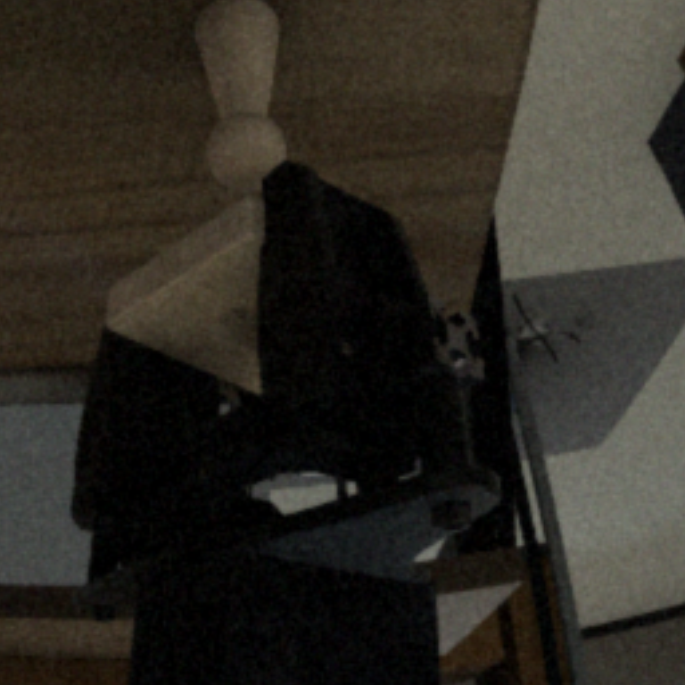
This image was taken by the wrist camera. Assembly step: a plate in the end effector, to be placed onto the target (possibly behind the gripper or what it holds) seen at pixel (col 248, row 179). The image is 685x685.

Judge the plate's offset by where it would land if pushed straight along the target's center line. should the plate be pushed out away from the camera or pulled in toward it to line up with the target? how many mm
pushed out away from the camera, 6.6 mm

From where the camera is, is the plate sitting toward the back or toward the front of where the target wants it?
front

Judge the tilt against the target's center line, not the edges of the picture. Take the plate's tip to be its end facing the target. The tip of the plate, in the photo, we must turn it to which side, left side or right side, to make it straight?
left

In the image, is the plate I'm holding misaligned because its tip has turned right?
Yes

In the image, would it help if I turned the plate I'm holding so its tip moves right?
No
